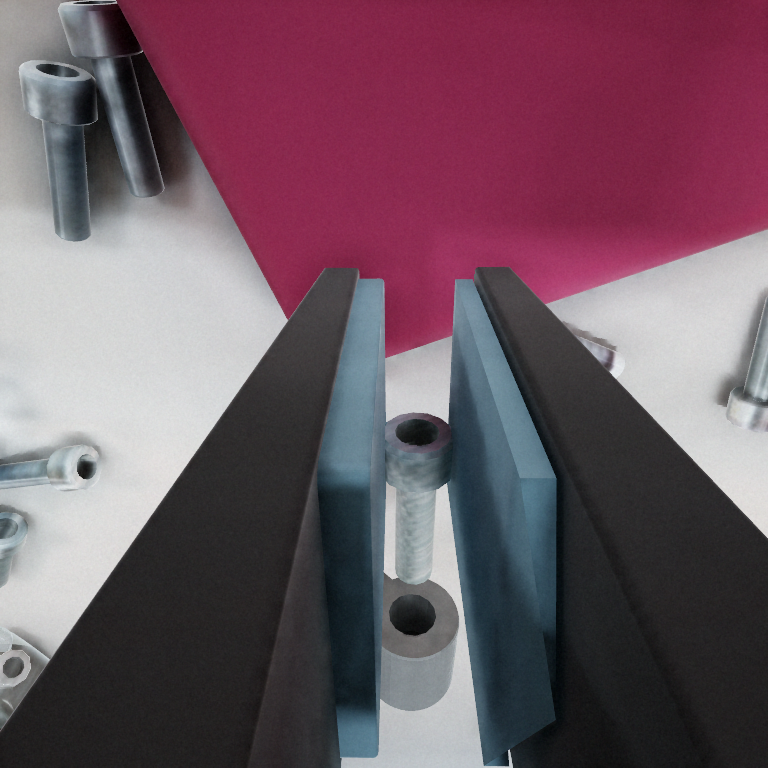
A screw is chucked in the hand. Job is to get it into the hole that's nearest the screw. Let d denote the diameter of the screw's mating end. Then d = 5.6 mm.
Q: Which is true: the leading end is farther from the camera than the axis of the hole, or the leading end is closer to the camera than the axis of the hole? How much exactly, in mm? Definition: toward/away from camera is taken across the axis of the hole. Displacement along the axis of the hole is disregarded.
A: 4.9 mm closer
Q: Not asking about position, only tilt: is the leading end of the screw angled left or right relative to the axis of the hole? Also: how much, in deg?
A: 1° right
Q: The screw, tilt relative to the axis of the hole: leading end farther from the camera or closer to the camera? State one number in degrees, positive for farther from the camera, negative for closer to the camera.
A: 0
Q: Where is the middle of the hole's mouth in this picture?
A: (412, 614)
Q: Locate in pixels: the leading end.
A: (413, 571)
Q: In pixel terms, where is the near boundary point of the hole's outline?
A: (411, 635)
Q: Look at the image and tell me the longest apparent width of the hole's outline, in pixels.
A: 47
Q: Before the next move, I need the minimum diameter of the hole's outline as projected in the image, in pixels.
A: 41
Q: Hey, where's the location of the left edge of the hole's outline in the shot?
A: (388, 612)
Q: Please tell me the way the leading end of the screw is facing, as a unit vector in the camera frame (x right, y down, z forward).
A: [0.01, 0.85, 0.53]
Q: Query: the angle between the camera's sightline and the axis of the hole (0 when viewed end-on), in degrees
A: 35
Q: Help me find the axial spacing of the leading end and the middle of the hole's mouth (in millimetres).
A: 17.2
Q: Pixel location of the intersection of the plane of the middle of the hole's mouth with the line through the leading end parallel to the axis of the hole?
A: (409, 640)
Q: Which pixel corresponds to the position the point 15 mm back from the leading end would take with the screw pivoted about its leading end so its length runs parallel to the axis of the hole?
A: (417, 497)
